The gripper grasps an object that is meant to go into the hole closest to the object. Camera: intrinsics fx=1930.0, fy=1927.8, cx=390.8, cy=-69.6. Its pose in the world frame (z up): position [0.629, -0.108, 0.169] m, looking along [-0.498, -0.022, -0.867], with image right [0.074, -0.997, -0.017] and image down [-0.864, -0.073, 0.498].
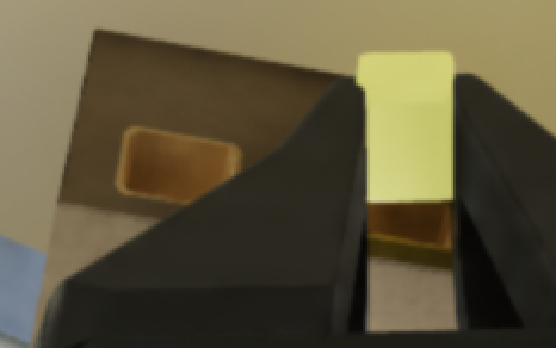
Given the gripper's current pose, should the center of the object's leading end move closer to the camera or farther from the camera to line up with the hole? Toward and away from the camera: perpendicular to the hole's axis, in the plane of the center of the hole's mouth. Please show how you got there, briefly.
Leading end at (410, 180), hole at (410, 209)
Gap along the axis ≈ 7.0 mm
Pushed straight in, it lands at (395, 231)
Its miss has a component of 25.5 px closer to the camera
Scale that way ≈ 5.61 px/mm
Offset = 25.5 / 5.61 = 4.5 mm
=> Farther

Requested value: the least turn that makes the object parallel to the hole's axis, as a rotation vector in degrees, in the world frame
[0, 0, -16]

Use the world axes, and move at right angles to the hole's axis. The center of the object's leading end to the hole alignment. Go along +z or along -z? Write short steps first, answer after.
Move right ≈ 0.9 mm, along [-0.16, -0.97, 0.17]
Move farther from the camera ≈ 4.5 mm, along [-0.03, -0.17, -0.99]
z: 0.9 × 0.17 + 4.5 × -0.99 = -4.3 mm
=> -z

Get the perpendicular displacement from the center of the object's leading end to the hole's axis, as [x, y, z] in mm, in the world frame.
[-0.3, -1.7, -4.3]

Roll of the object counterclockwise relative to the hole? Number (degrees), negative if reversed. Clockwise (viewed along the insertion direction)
-3

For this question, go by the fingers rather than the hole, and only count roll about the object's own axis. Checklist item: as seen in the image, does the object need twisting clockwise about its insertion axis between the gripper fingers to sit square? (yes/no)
No

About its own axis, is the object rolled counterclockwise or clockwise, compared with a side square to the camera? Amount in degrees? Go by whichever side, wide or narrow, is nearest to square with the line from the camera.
Clockwise, 3°

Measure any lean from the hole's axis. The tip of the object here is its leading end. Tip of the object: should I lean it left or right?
Left.

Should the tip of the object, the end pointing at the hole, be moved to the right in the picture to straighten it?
No
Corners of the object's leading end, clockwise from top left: (365, 156), (457, 154), (457, 206), (361, 207)
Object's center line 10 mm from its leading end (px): (406, 103)
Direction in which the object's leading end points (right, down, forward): [0.05, 0.87, 0.49]
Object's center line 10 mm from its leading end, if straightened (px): (433, 105)
